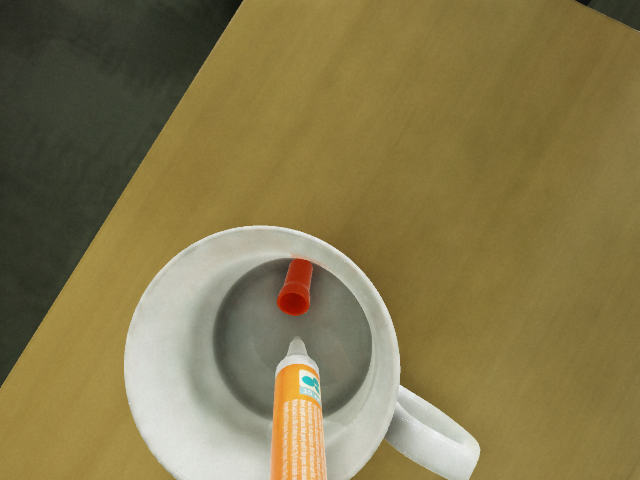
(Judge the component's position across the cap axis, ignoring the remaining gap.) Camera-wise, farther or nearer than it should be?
Farther
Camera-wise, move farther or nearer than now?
Nearer
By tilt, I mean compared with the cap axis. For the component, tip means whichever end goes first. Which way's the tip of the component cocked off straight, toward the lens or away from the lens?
Away
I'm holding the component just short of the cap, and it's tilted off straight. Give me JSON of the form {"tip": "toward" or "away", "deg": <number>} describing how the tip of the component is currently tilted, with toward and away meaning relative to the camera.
{"tip": "away", "deg": 17}
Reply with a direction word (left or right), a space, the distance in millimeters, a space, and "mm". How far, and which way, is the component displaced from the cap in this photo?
right 4.8 mm
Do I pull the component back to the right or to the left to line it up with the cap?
left
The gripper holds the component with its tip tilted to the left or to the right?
The tip is tilted to the left.
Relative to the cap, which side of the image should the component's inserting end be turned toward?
Right
